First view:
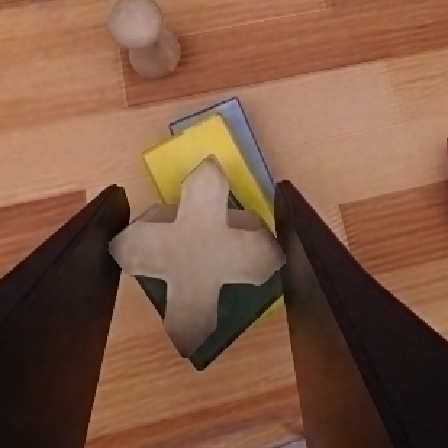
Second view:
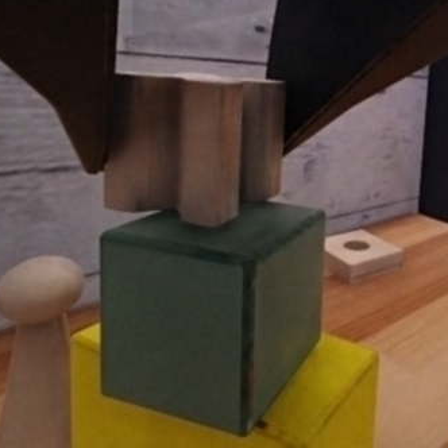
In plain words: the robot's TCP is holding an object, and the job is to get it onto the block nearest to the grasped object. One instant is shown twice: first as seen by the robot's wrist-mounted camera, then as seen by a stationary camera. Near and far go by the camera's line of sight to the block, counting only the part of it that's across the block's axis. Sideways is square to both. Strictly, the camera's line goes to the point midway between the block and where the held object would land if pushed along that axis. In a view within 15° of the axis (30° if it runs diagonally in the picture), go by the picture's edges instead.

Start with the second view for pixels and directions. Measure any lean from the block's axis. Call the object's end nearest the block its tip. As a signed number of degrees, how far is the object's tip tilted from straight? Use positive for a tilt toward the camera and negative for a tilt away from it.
-1.6°
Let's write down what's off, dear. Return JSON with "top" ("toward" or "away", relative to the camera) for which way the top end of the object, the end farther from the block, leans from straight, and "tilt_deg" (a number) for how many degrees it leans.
{"top": "toward", "tilt_deg": 1.6}
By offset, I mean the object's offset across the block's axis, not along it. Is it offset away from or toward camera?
Away
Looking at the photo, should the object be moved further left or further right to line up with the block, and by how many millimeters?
Further right, 5 mm
